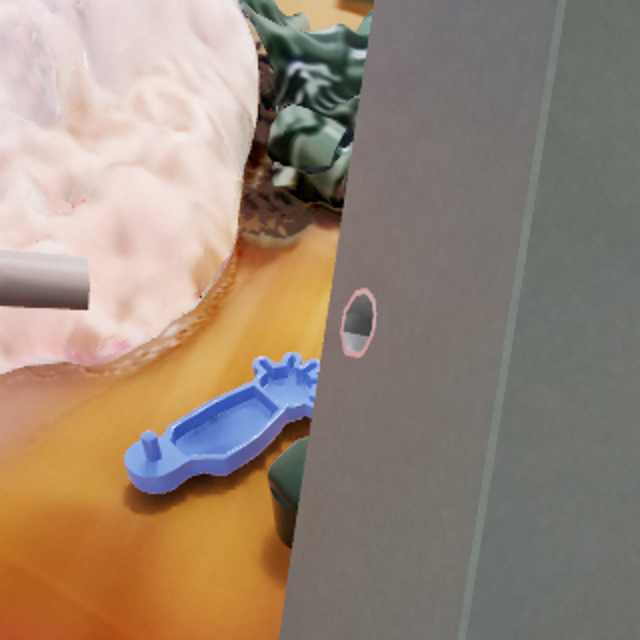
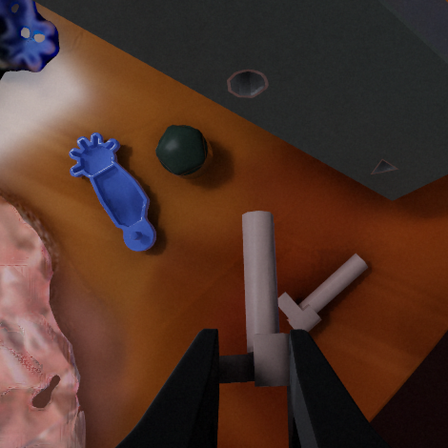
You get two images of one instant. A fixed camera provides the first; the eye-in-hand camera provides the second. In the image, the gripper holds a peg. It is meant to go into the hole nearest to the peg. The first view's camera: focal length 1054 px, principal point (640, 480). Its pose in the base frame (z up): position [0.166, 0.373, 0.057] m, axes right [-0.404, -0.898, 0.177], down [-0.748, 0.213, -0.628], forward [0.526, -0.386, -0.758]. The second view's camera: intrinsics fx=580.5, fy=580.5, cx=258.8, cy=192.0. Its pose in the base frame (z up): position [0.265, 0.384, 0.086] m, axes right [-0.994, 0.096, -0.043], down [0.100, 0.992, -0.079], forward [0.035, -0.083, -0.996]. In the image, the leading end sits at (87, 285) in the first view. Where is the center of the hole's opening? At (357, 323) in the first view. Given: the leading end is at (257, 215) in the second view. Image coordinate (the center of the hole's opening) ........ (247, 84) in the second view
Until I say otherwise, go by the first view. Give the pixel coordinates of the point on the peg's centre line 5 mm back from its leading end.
(36, 282)
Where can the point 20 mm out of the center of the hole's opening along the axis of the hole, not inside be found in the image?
(206, 291)
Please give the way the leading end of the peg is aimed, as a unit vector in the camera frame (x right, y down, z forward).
[0.84, -0.02, 0.54]
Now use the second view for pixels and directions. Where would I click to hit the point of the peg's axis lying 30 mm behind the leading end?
(264, 372)
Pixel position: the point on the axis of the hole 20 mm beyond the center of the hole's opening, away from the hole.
(252, 156)
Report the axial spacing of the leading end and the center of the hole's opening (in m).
0.032 m
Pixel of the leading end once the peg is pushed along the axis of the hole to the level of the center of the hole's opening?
(248, 92)
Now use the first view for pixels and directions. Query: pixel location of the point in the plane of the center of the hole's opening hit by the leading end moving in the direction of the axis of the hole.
(349, 338)
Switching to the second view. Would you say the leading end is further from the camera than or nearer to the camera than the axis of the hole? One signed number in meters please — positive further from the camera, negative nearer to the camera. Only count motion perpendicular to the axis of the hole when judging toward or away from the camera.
0.003
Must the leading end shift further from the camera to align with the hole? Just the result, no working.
No
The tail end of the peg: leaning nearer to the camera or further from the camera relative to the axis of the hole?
Further
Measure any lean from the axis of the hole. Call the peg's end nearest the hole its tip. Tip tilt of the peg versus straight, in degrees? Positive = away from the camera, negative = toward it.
-12°
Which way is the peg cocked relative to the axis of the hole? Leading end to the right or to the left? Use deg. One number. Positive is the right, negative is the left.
2
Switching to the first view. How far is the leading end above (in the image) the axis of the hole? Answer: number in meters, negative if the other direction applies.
-0.002
